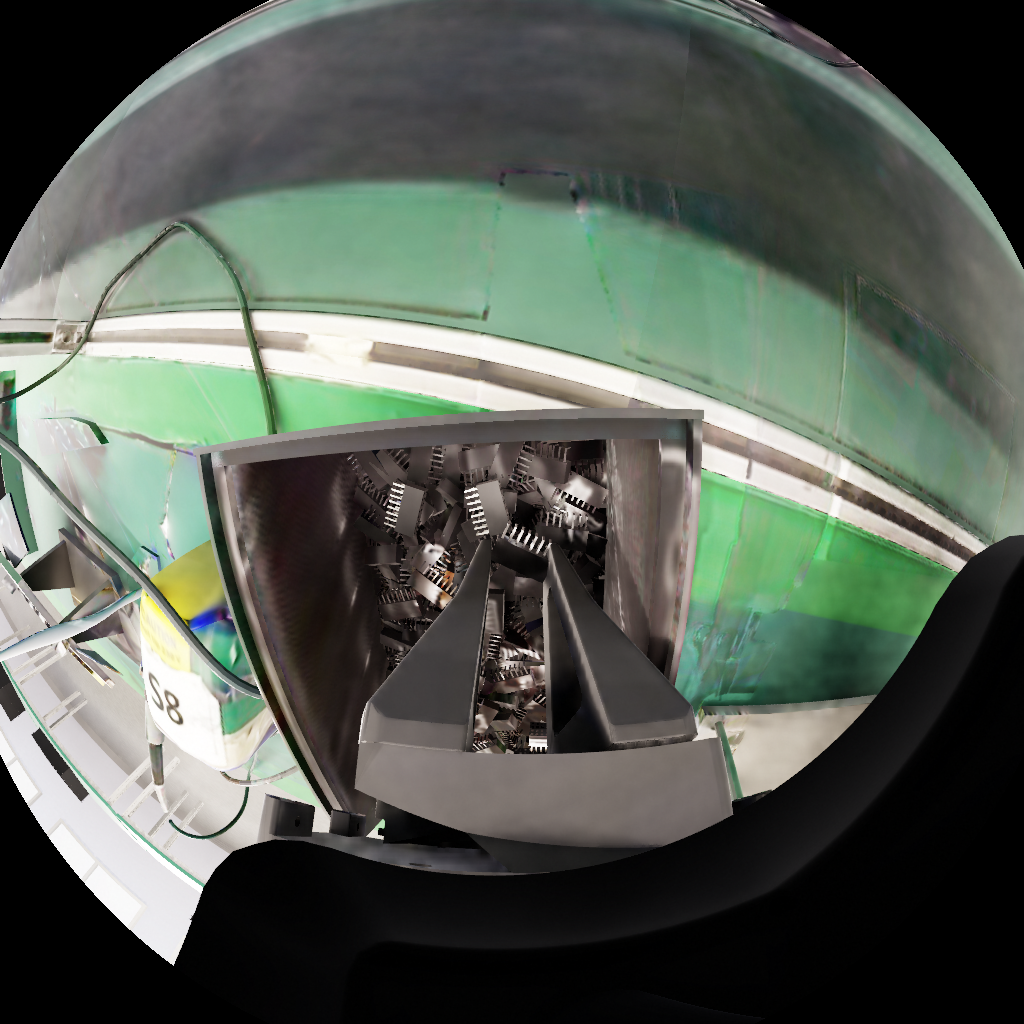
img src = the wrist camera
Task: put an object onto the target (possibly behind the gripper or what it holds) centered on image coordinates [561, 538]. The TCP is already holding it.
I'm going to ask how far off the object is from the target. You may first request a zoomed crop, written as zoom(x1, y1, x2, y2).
zoom(440, 450, 640, 650)
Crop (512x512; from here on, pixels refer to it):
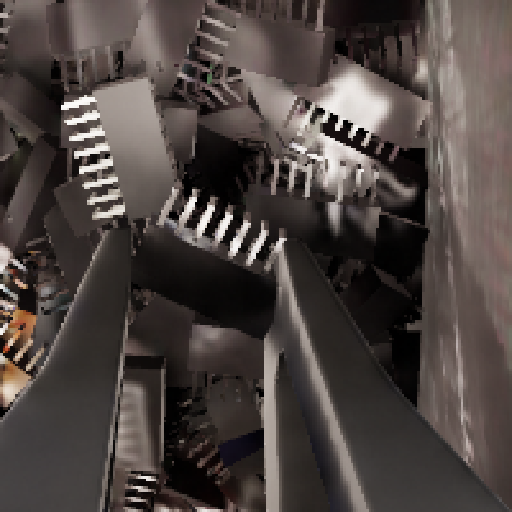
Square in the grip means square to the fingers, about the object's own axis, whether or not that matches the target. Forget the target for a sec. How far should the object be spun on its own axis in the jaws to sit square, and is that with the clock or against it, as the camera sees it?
19.8 degrees against the clock
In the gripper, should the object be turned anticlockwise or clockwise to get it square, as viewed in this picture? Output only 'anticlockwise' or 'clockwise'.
anticlockwise
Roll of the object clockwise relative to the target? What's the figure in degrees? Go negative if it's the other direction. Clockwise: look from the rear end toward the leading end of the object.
+18.9
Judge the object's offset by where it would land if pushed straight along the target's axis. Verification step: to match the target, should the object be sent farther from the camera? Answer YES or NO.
YES
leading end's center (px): (217, 252)
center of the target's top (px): (310, 227)
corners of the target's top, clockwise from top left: (247, 191), (381, 208), (372, 261), (240, 245)
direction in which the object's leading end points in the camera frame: [0.09, -0.27, 0.96]
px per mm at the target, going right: 6.5
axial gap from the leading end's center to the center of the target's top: 19.3 mm
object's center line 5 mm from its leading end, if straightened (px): (215, 265)
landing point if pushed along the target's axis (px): (226, 210)
